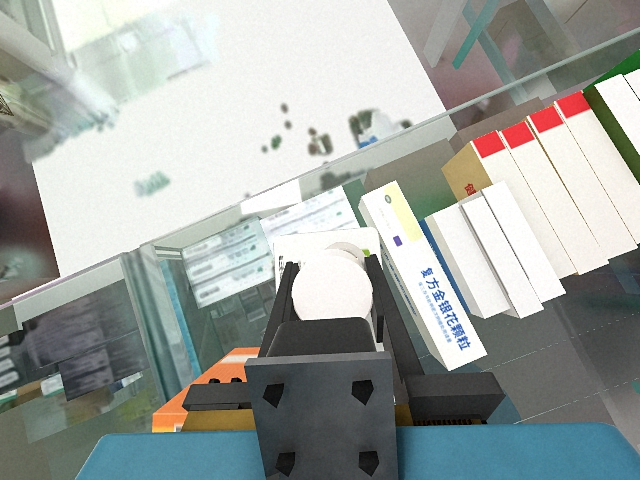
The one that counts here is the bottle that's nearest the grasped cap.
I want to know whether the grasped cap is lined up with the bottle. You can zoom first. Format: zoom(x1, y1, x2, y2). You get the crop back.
zoom(270, 250, 370, 350)
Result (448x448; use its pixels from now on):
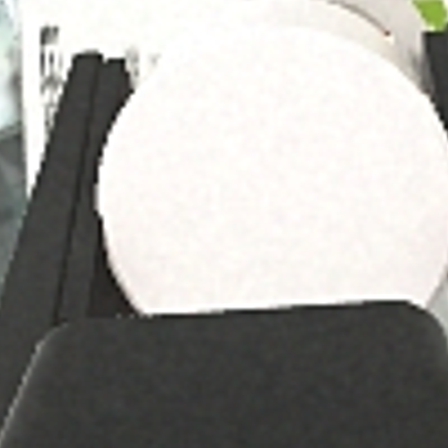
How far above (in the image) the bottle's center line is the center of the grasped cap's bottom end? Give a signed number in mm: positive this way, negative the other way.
-8.9
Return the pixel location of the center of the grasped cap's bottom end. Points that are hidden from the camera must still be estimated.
[282, 142]
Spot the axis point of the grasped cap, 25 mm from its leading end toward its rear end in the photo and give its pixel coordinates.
[277, 204]
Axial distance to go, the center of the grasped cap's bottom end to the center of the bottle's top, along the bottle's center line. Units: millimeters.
Can't tell exactly when looking along the axis: probably 16 to 33 mm. A look from the side would help.
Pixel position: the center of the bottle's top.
[326, 75]
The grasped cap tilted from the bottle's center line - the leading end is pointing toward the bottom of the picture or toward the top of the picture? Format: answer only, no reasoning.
up
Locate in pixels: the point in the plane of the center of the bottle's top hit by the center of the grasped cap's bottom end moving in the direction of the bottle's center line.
[285, 132]
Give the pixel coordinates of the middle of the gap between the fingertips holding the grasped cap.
[279, 103]
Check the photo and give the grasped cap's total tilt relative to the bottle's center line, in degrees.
11.2°
